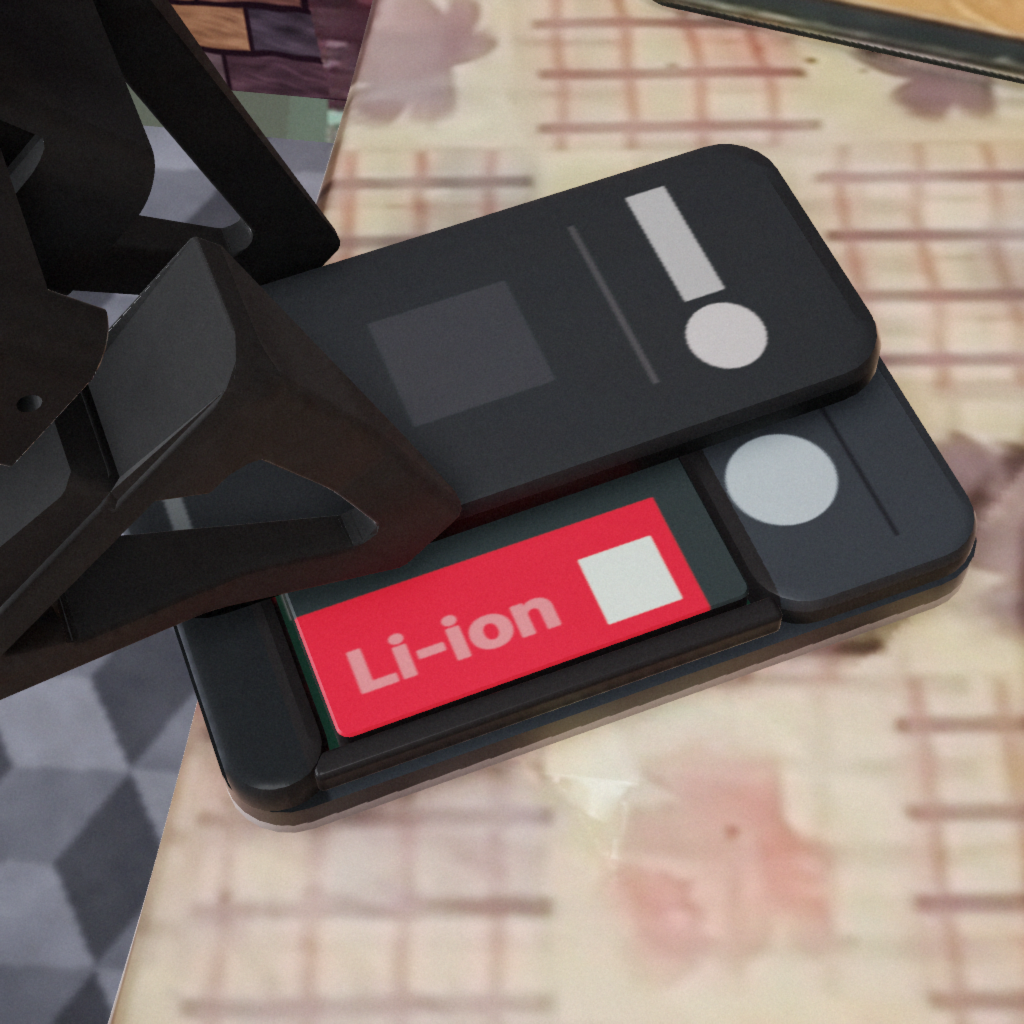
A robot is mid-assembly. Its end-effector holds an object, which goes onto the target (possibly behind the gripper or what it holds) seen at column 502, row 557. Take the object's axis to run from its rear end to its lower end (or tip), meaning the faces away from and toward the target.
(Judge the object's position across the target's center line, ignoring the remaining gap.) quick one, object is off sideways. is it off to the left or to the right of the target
to the left
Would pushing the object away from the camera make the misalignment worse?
Yes
